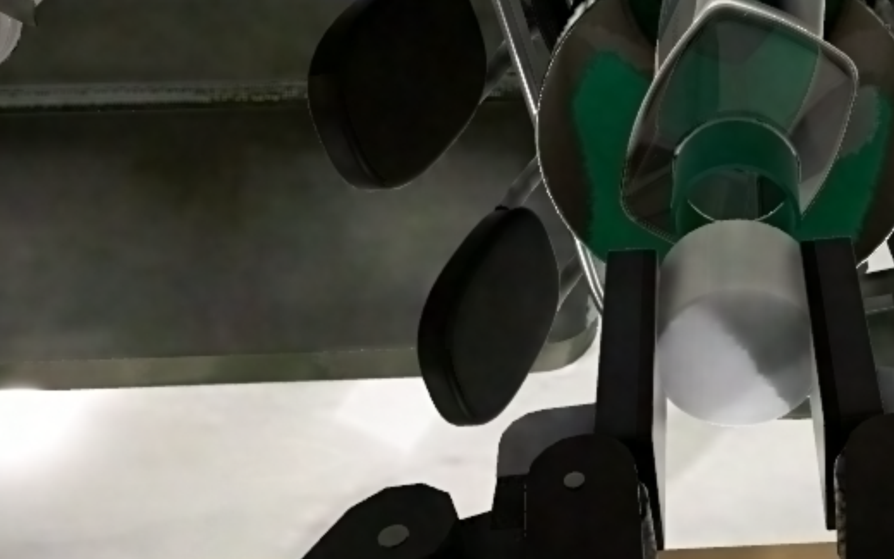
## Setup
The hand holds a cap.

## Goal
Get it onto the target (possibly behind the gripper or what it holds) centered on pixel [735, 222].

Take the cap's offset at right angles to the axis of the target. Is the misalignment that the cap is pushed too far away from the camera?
Yes
